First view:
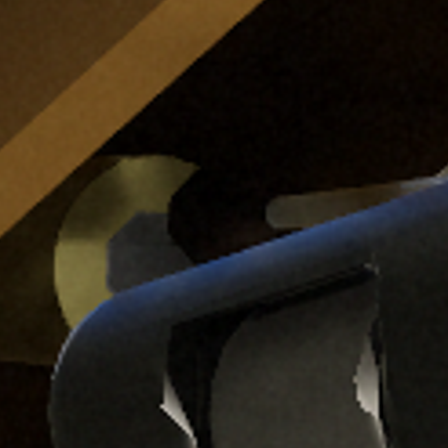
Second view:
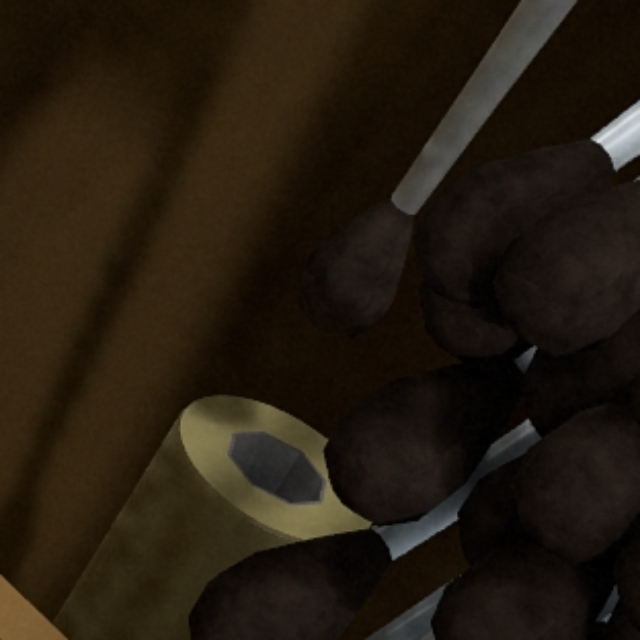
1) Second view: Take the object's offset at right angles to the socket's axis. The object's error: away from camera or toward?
Away from the camera.

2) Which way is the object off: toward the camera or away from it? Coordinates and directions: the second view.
Away from the camera, 5 mm.

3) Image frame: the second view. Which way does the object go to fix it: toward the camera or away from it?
Toward the camera, 5 mm.

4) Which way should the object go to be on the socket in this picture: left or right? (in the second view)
right

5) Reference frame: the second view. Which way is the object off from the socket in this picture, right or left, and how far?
Left, 5 mm

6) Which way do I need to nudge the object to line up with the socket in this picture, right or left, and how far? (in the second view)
Right, 5 mm

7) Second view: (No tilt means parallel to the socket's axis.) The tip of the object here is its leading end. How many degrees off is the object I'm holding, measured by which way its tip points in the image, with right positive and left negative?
-3°

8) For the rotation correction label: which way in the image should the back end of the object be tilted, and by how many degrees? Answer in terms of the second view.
Left, 3°

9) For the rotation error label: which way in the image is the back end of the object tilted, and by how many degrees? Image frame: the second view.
Right, 3°

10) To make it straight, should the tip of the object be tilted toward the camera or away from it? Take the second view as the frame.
The tip should be tilted 3° away from the camera.

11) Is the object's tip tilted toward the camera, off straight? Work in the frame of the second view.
Yes.
